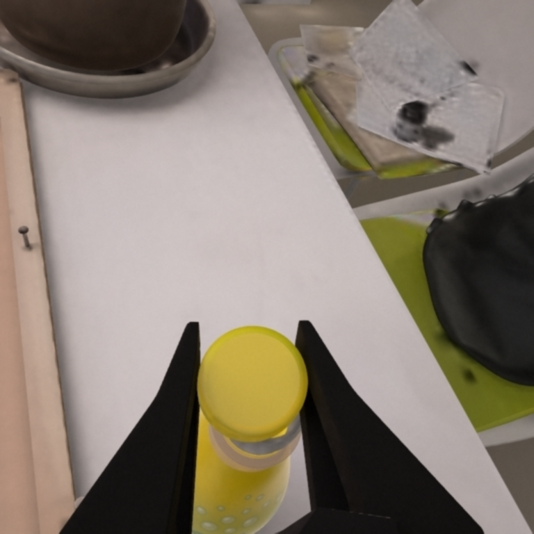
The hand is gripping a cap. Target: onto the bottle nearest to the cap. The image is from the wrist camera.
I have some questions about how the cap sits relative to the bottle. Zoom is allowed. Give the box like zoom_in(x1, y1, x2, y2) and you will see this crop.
zoom_in(110, 240, 360, 490)
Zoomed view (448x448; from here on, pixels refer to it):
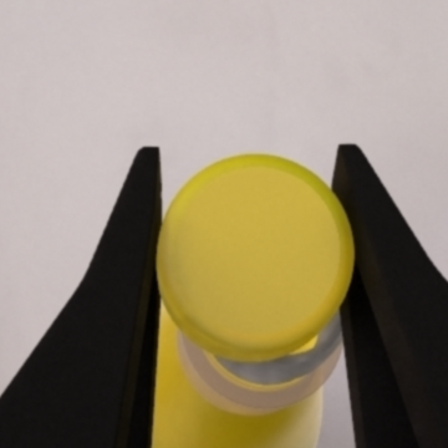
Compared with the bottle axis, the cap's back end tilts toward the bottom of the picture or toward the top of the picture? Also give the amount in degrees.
13.7° down
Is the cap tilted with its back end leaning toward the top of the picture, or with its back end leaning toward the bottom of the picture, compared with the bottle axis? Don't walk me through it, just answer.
down
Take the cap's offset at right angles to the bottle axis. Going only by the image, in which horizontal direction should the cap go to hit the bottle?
Rightward
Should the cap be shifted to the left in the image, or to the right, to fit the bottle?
It should be shifted to the right.
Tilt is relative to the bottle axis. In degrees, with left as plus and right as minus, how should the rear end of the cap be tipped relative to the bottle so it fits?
-7.9°
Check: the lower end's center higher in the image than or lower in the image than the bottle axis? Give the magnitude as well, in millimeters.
0.3 mm higher
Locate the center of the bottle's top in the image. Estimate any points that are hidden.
(282,293)
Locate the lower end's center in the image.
(250,263)
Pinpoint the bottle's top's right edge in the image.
(351,298)
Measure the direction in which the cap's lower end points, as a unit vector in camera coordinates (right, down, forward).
[-0.09, 0.35, 0.93]
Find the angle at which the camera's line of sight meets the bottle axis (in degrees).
23.4
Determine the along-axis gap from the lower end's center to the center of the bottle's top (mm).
11.9
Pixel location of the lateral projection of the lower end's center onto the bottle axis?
(299,269)
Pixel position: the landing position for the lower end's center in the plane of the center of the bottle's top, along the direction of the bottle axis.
(236,287)
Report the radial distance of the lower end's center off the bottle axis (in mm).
8.4
